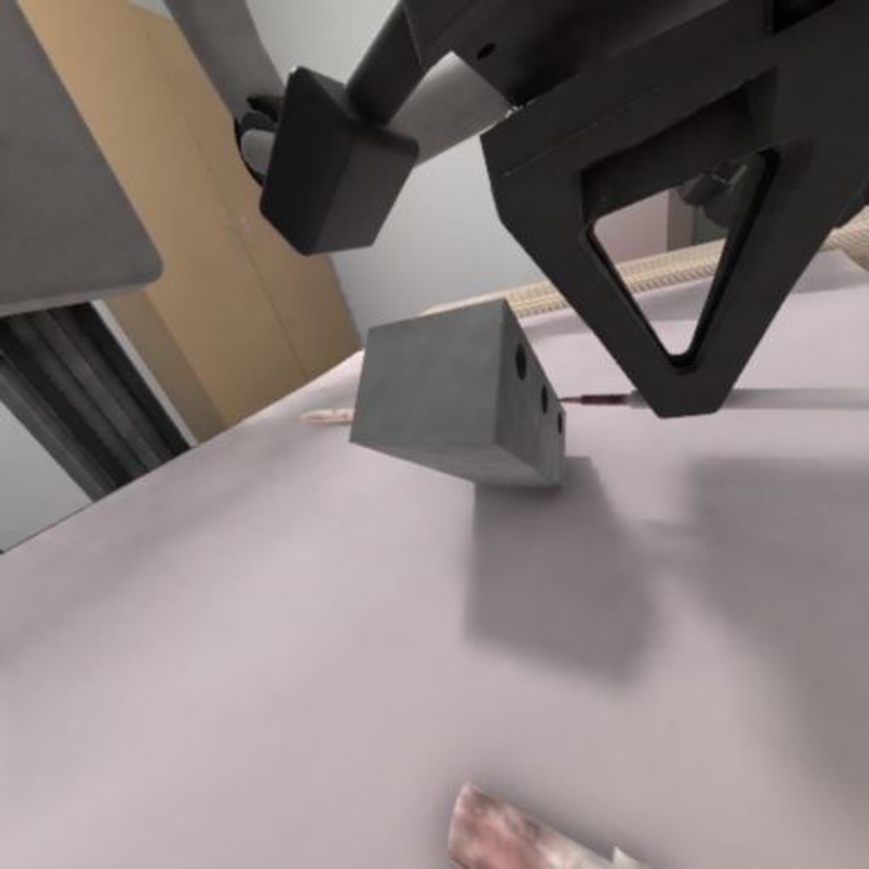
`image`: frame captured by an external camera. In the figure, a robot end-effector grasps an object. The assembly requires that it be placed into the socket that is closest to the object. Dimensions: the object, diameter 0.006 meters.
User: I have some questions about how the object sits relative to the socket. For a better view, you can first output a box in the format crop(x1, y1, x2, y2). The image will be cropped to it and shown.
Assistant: crop(470, 320, 640, 490)
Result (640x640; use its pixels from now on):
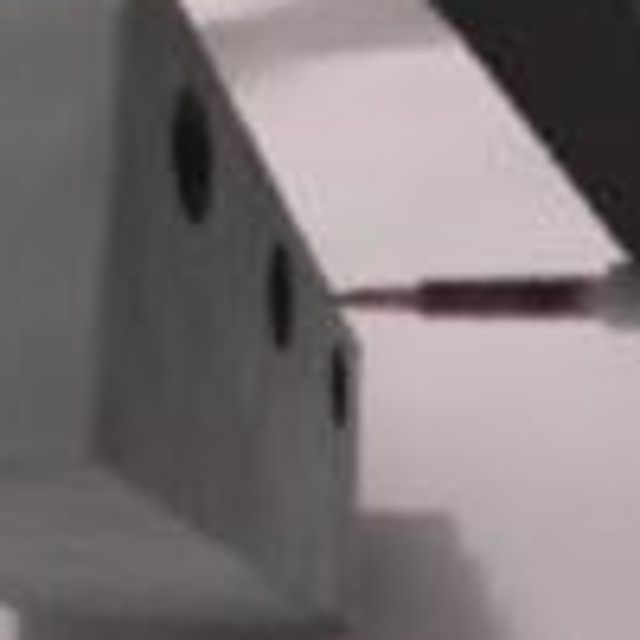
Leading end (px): (328, 298)
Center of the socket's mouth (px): (281, 296)
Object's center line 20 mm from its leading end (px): (571, 297)
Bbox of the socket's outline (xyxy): [269, 240, 293, 352]
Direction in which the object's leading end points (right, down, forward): [-0.87, -0.05, 0.49]
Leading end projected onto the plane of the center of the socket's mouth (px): (286, 301)
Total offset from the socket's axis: 2.3 mm
